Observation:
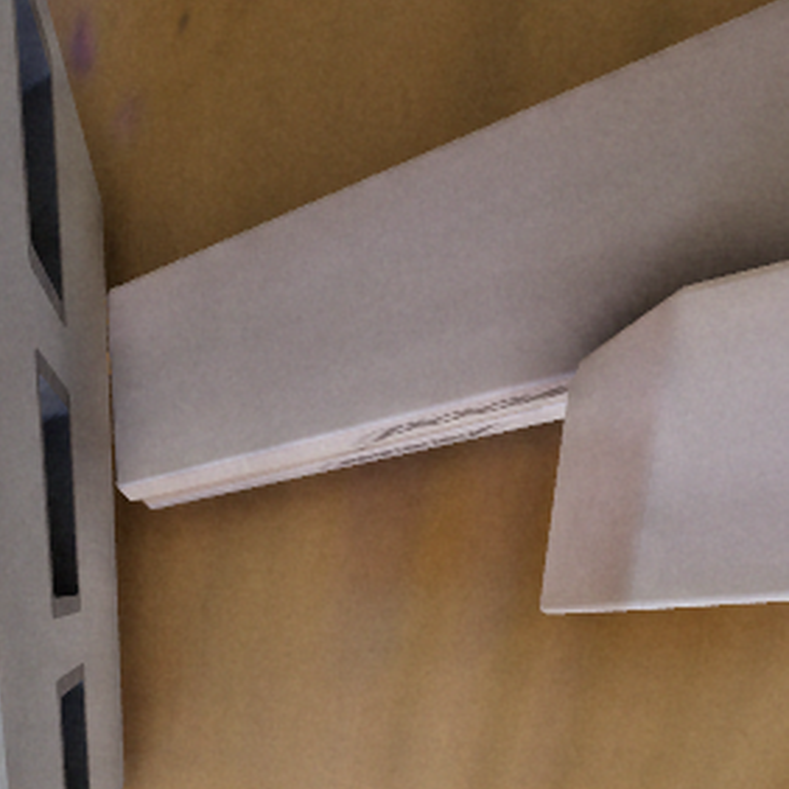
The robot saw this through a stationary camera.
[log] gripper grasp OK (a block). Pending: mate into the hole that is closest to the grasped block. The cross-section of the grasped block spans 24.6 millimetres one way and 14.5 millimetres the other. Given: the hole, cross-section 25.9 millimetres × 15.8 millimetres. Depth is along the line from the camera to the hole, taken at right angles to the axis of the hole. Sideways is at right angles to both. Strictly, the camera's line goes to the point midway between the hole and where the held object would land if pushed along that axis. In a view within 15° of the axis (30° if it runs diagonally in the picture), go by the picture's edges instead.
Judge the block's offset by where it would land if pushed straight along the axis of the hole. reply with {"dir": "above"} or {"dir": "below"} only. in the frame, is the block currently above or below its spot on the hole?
{"dir": "below"}

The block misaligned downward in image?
Yes

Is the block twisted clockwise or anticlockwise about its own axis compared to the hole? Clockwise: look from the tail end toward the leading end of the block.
Clockwise

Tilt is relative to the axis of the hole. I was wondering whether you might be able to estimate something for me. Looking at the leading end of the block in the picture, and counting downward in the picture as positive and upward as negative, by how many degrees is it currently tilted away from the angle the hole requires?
-1.6°

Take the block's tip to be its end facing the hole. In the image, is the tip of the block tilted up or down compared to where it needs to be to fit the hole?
up

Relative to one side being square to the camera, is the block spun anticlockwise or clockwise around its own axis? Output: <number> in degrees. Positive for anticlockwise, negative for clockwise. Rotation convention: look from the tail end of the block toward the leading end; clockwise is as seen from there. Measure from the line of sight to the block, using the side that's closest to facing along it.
-8.4
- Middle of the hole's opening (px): (61,498)
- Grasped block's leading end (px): (594,477)
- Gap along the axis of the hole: 47.7 mm
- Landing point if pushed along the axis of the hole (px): (65,565)
